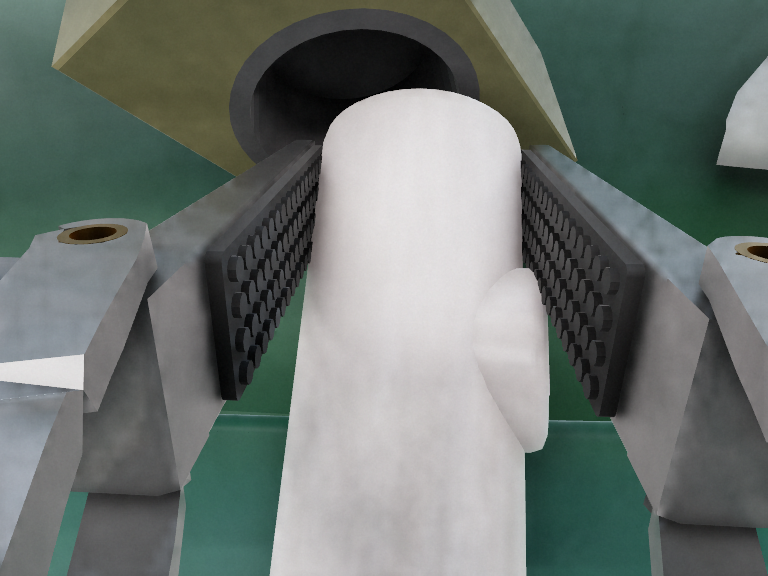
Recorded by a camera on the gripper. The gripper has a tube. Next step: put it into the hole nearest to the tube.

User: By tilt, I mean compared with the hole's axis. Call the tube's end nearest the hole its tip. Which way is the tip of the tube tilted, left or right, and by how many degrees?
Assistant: Right, 11.2 degrees
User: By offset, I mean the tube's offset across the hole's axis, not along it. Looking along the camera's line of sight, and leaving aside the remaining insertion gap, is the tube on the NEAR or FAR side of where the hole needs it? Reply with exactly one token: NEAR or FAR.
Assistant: FAR
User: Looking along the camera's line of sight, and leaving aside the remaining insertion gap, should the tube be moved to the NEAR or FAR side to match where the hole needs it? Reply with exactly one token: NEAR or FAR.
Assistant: NEAR
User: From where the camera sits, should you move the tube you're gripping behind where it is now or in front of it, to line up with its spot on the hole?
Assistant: In front
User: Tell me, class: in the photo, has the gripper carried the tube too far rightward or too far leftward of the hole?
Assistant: It has carried it too far rightward.
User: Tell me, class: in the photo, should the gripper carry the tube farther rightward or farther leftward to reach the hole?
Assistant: It should carry it farther leftward.
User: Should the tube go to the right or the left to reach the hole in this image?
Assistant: The left
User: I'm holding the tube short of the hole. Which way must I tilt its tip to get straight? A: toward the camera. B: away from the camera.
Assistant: B
